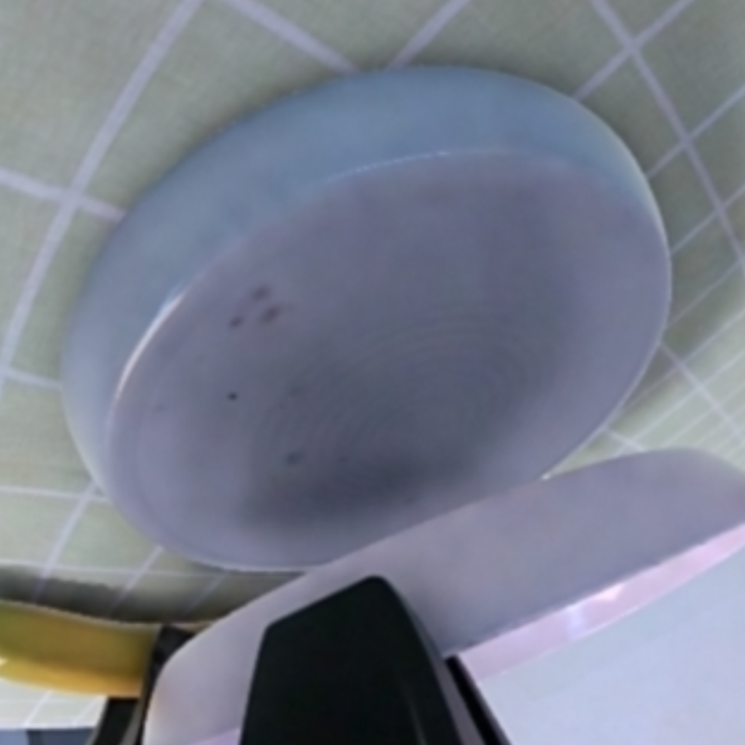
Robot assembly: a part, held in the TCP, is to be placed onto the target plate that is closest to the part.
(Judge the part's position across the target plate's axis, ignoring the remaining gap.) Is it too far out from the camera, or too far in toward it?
Too far out from the camera, 27.0 mm.
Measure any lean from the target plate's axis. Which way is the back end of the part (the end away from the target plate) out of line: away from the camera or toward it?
Away from the camera
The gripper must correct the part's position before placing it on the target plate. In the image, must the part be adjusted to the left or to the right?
To the right
